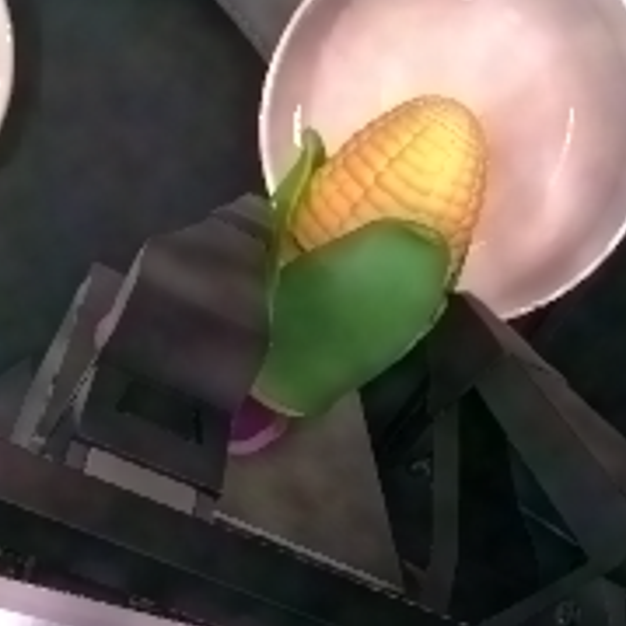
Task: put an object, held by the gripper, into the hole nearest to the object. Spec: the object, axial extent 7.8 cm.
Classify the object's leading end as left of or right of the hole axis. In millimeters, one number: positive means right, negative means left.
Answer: 17.2
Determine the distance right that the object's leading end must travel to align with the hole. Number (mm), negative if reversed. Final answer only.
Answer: -17.2
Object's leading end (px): [274, 384]
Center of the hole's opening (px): [196, 374]
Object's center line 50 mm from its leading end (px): [387, 216]
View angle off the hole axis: 61°
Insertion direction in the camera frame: [-0.48, 0.78, 0.41]
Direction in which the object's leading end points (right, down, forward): [-0.47, 0.76, 0.44]
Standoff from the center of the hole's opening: 9.0 mm
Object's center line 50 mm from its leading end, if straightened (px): [388, 214]
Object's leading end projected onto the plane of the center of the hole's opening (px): [256, 411]
